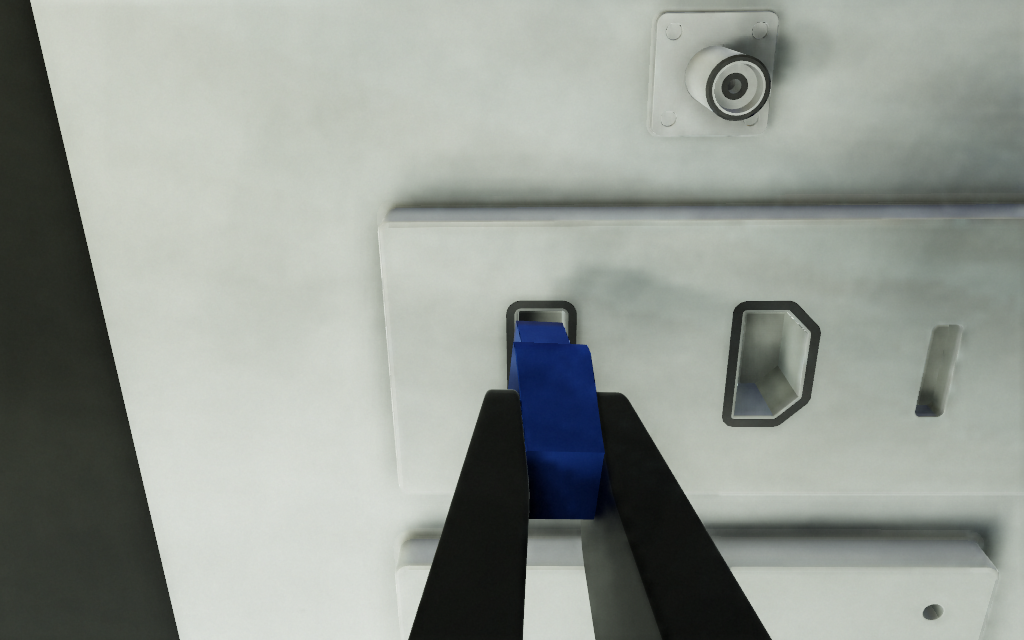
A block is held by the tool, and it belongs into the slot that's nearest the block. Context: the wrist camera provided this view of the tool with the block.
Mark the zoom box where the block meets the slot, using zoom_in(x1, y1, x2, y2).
zoom_in(290, 190, 690, 590)
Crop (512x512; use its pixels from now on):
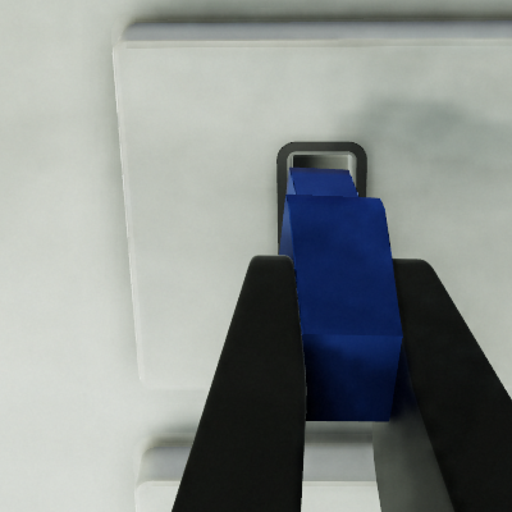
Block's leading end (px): (310,240)
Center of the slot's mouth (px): (321,226)
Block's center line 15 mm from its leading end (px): (329,314)
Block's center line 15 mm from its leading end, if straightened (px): (311,310)
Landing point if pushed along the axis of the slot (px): (309,191)
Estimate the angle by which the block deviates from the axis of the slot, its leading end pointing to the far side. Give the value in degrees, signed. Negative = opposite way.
-2
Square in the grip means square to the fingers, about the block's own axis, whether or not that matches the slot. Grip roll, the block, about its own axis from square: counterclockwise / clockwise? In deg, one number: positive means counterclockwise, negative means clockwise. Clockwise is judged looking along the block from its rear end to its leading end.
-1
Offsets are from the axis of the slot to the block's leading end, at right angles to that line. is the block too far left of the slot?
yes
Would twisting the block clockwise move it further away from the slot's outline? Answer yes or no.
Yes
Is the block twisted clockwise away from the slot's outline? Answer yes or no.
Yes
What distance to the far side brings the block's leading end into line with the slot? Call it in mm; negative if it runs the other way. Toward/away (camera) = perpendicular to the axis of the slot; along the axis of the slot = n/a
5
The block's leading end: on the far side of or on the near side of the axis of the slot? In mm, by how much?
5 mm to the near side
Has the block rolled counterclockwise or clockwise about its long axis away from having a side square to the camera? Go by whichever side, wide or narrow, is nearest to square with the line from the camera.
Clockwise
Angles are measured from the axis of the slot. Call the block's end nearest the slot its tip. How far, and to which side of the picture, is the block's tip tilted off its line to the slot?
7° to the left
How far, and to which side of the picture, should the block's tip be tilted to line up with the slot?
7° to the right
